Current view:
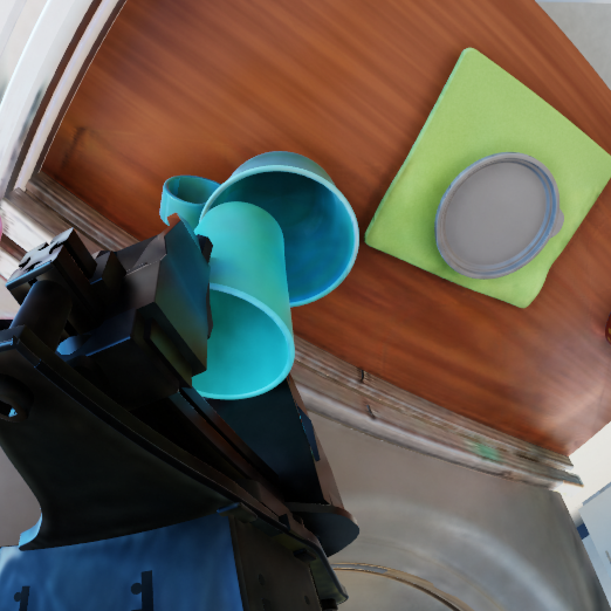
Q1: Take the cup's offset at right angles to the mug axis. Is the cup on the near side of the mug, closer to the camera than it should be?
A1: Yes
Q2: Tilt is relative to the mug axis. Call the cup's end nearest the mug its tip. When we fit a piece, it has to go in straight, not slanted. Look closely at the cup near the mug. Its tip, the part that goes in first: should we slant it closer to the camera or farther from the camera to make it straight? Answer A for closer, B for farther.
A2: B
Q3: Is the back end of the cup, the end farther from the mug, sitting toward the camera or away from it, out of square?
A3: Away from it
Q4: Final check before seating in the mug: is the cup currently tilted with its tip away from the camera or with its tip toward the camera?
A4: It is tilted with its tip 4° toward the camera.
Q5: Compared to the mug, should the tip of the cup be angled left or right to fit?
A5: Left.
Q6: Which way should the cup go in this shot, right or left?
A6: It should go right.
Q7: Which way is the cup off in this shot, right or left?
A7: It's off to the left.
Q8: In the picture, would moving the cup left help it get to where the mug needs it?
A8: No
